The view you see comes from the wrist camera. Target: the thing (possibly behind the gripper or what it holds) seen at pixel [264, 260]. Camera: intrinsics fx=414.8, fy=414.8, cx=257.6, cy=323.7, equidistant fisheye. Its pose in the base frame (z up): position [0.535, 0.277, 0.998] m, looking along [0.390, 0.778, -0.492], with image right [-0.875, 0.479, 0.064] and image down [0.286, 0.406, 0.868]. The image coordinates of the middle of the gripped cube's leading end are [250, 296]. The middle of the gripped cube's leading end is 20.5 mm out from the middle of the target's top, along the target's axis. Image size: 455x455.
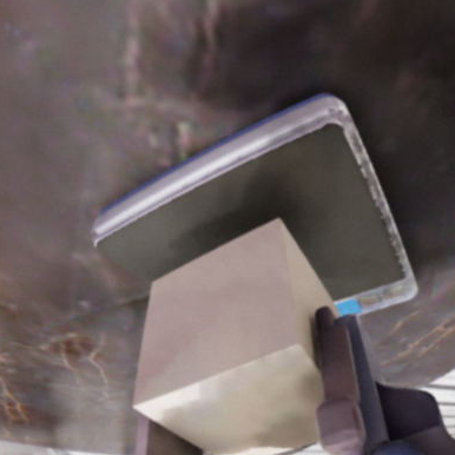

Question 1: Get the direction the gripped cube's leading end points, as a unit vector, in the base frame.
[0.09, 0.18, -0.98]
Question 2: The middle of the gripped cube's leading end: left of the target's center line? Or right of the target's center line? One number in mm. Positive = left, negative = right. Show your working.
Leading end at [250, 296], target at [264, 260]
Gap along the axis ≈ 20.5 mm
Pushed straight on, it lands at [247, 252]
Its miss has a component of 16.7 px left
Scale that way ≈ 2.55 px/mm
Offset = 16.7 / 2.55 = 6.5 mm
=> 6.5
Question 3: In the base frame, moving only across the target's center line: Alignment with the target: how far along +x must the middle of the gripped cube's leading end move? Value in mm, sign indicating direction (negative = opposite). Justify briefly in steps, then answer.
Move right ≈ 6.6 mm, along [-0.90, 0.44, 0.00]
Move farther from the camera ≈ 5.9 mm, along [0.44, 0.90, 0.00]
x: 6.6 × -0.9 + 5.9 × 0.44 = -3.3 mm
=> -3.3
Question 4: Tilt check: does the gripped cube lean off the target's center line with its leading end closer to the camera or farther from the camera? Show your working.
If it were straight, the gripped cube would be seen about 57° from end-on
It's seen about 45° from end-on
Its rear end leans 57 - 45 = 12° closer to the camera, so its leading end points farther from the camera
=> farther
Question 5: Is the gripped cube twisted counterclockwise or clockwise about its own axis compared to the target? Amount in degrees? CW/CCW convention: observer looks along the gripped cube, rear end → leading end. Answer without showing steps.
0°
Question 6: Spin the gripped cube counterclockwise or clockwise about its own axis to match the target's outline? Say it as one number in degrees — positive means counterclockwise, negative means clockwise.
0
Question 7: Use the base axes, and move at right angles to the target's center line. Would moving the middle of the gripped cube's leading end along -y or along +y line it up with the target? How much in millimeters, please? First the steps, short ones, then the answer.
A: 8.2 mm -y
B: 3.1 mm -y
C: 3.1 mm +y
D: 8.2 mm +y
Move right ≈ 6.6 mm, along [-0.90, 0.44, 0.00]
Move farther from the camera ≈ 5.9 mm, along [0.44, 0.90, 0.00]
y: 6.6 × 0.44 + 5.9 × 0.9 = 8.2 mm
=> D
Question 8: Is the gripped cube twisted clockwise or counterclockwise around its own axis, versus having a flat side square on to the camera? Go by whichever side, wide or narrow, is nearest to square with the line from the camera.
counterclockwise
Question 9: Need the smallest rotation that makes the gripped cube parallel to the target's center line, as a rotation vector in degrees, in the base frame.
[-11, 5, 0]
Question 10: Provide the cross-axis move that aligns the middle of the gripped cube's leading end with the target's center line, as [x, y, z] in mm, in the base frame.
[-3.3, 8.2, 0.0]
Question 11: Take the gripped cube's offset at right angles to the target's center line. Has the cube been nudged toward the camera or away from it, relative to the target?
Toward it
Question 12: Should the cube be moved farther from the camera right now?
Yes
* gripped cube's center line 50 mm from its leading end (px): [257, 420]
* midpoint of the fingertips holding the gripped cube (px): [249, 362]
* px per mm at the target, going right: 2.5
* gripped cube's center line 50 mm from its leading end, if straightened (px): [259, 433]
